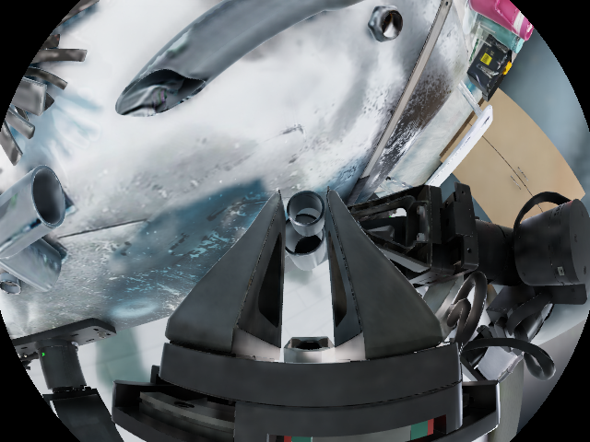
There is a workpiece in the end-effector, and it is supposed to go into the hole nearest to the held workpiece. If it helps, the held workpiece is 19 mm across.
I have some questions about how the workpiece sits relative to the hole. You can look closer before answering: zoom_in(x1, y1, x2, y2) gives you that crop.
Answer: zoom_in(260, 170, 360, 270)
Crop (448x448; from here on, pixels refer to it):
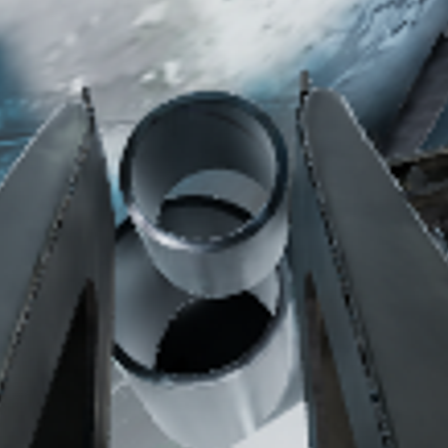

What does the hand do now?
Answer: Swing the workpiece's back end 7° further from the camera, pivoting on its leading end. Move the workpiece 5.6 mm to the left and 6.0 mm nearer to the camera. Then push it straight in.

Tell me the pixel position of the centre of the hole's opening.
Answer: (188, 287)

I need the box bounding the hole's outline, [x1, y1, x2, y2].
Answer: [100, 205, 277, 375]

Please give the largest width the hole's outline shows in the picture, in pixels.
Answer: 179

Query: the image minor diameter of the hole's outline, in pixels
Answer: 168

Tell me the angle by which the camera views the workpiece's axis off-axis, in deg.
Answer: 16

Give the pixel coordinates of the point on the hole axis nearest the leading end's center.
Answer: (185, 279)

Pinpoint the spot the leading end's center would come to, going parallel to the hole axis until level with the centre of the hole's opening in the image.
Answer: (218, 237)

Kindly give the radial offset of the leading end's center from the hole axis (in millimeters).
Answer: 8.2
